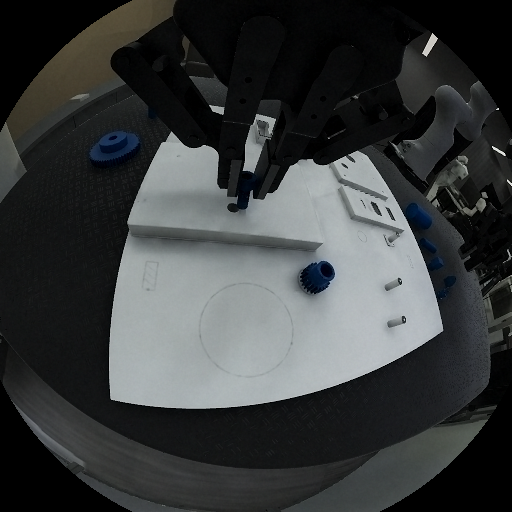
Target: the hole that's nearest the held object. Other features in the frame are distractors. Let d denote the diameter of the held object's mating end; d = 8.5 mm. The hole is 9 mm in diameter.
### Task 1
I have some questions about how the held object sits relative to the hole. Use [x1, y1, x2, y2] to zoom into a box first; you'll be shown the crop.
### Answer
[200, 160, 300, 260]
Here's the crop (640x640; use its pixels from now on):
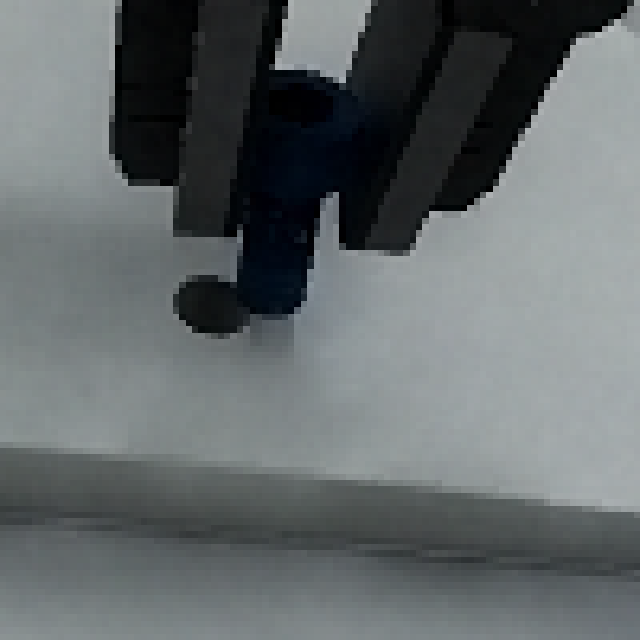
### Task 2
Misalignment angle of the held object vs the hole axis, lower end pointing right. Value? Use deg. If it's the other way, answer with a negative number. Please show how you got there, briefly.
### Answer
Lower end at (269,295)
20 mm back along its center line: (292,166)
If it were straight, that would be at (314,173)
The difference has a component of 23.6 px left
At about 9.44 px/mm, that's 23.6 / 9.44 = 2.5 mm
Its back end leans asin(2.5 / 20) = 7° that way, so its lower end points right
Answer: 7
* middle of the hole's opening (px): (212,305)
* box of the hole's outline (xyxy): [175, 276, 250, 334]
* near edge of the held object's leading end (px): (261,320)
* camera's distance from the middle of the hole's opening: 14.8 cm
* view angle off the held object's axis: 45°
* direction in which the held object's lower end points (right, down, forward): [-0.17, 0.50, 0.85]
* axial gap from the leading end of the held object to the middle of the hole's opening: 1.4 mm
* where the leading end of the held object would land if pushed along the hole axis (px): (266,303)
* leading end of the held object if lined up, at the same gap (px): (215,297)
